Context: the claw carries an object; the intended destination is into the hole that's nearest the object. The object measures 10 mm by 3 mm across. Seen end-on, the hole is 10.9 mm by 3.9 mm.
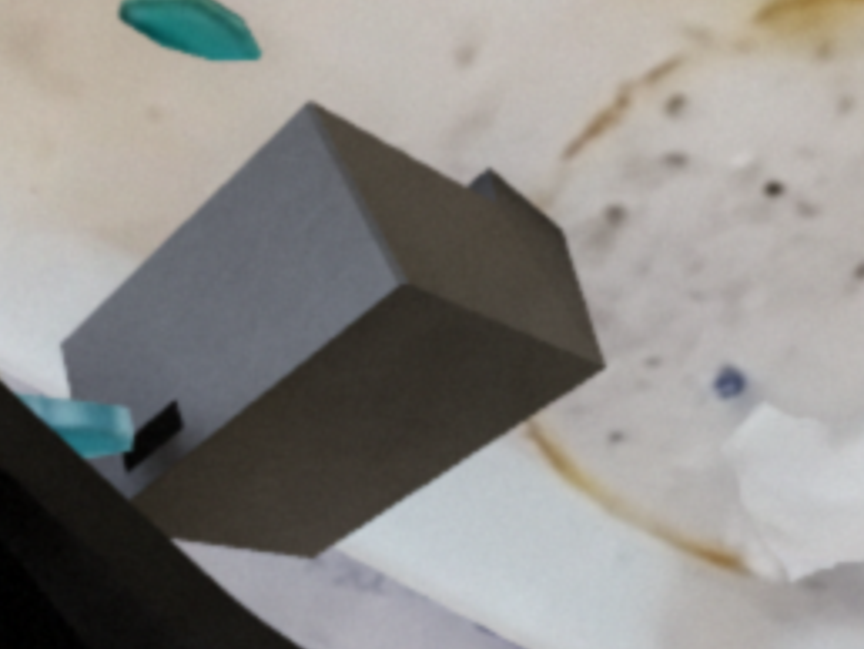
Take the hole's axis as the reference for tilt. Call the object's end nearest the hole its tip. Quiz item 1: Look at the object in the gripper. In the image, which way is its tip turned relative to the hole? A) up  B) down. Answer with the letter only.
A
